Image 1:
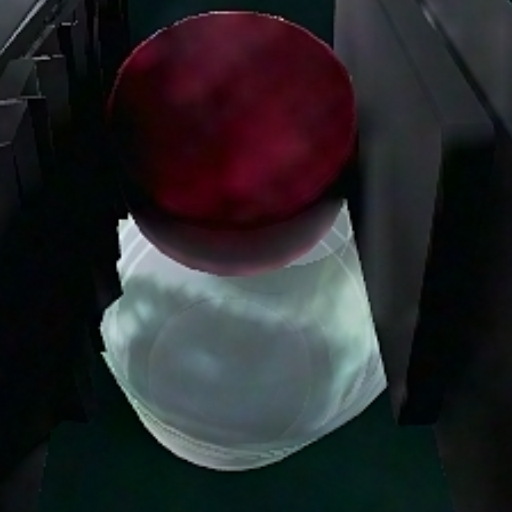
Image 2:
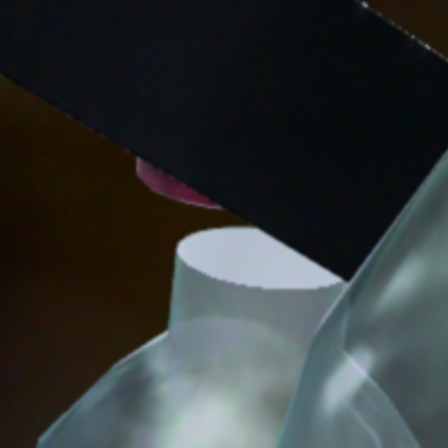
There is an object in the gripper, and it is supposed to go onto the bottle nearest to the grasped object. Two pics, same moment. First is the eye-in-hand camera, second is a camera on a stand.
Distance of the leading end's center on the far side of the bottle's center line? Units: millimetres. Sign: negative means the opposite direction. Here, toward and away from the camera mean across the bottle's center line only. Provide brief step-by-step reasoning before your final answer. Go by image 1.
Image 1: leading end at (234, 172), bottle at (279, 181)
Image 2: leading end at (237, 187), bottle at (265, 257)
Let g be the gap along the axis, d the offset away from image 1's camera, and s the offset to the right in image 1
s ≈ -5.4 mm
In image 1 it looks -0.2 mm out along the axis: 0.45 g + 0.89 d + 0.06 s = -0.2
In image 2 it looks 8.2 mm out along the axis: 0.94 g + 0.07 d - 0.32 s = 8.2
Solving: g = 7.1 mm, d = -3.5 mm
=> -3.5

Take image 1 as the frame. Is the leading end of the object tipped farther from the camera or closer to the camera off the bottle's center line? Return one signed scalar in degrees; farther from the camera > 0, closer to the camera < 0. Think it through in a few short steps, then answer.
If it were straight, the object would be seen about 27° from end-on
It's seen about 27° from end-on
Its top leans 27 - 27 = 0°
=> 0

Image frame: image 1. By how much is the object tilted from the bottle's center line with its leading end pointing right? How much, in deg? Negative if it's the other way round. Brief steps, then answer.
Leading end at (234, 172)
10 mm back along its center line: (232, 127)
If it were straight, that would be at (239, 128)
The difference has a component of 7.1 px left
At about 9.97 px/mm, that's 7.1 / 9.97 = 0.7 mm
Its top leans asin(0.7 / 10) = 4° that way, so its leading end points right
=> 4

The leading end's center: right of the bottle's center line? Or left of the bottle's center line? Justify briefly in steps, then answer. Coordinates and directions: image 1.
Leading end at (234, 172), bottle at (279, 181)
Gap along the axis ≈ 7.1 mm
Pushed straight on, it lands at (231, 198)
Its miss has a component of 44.0 px left
Scale that way ≈ 8.21 px/mm
Offset = 44.0 / 8.21 = 5.4 mm
=> left
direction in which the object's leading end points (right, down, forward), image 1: [-0.05, 0.57, 0.82]
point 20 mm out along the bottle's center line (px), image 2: (283, 102)
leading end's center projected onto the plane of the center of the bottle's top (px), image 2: (231, 241)
